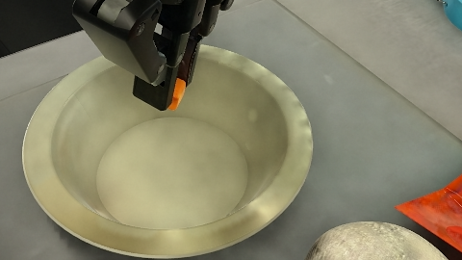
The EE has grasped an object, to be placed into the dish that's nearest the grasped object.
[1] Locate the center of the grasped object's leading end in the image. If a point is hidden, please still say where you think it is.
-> x=163, y=97
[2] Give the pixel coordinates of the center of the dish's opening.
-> x=171, y=130
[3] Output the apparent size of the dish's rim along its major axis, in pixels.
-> 236 px
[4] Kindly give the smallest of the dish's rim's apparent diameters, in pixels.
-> 172 px
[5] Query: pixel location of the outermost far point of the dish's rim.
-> x=168, y=55
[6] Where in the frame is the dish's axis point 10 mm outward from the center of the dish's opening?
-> x=171, y=117
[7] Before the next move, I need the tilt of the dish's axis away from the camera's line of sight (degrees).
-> 43°
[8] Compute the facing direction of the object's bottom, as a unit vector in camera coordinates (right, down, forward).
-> [-0.16, 0.72, 0.68]
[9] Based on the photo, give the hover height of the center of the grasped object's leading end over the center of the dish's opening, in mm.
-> 8.9 mm
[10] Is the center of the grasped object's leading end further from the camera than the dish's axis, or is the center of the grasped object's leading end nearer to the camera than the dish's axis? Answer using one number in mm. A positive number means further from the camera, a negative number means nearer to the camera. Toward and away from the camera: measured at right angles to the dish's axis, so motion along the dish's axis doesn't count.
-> 17.5
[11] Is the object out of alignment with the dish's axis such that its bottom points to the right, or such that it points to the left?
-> Left
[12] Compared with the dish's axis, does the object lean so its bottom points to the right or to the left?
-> Left
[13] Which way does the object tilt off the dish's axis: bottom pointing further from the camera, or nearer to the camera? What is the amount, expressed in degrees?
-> Further, 1°
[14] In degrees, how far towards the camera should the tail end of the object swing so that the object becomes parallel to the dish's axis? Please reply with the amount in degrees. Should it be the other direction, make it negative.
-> -1
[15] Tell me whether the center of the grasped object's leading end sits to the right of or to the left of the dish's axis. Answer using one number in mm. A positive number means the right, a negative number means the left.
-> -4.0
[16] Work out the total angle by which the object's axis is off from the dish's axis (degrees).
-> 5°
